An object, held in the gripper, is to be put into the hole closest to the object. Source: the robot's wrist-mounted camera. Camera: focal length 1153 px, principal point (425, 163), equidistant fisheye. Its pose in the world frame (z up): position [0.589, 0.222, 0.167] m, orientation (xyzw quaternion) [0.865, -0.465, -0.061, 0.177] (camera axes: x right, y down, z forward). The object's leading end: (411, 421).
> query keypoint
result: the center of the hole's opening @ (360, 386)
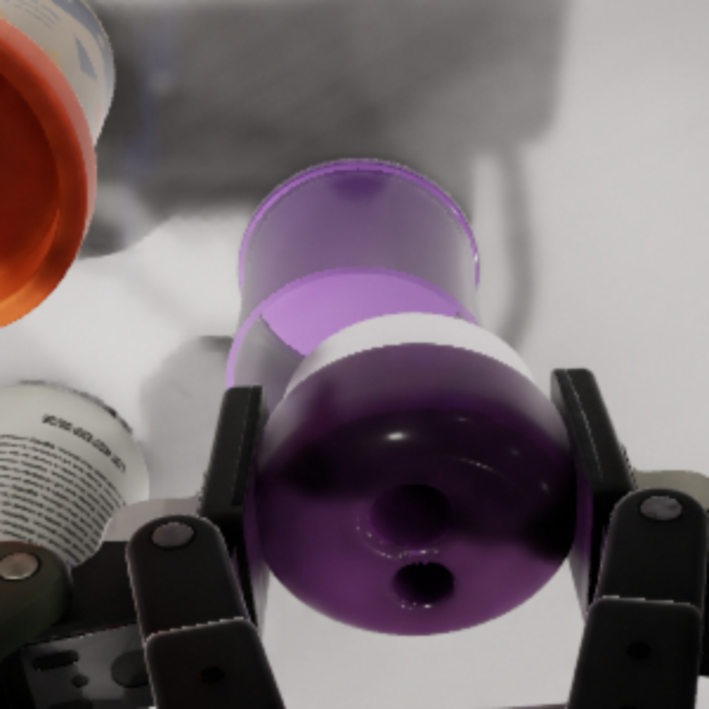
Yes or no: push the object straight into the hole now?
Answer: No. Tilt the object's back end 4° closer to the camera, pivoting on its leading end. Shift the object 8 mm left. Then slide it straight in.
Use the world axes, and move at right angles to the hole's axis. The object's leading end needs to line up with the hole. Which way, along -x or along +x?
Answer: -x
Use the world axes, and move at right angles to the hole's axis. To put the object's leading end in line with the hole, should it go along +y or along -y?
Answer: +y
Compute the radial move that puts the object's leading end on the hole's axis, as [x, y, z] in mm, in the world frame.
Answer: [-4.2, 6.4, 0.0]
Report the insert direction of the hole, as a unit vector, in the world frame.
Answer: [0.00, 0.00, -1.00]
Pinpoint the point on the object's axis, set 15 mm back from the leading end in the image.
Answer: (415, 485)
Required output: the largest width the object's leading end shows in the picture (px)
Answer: 259
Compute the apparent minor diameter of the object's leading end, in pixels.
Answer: 201
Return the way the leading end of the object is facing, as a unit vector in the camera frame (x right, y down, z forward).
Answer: [-0.04, -0.43, 0.90]
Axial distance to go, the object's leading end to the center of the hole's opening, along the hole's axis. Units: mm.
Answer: 10 mm
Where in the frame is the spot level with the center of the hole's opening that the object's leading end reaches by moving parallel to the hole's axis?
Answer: (408, 386)
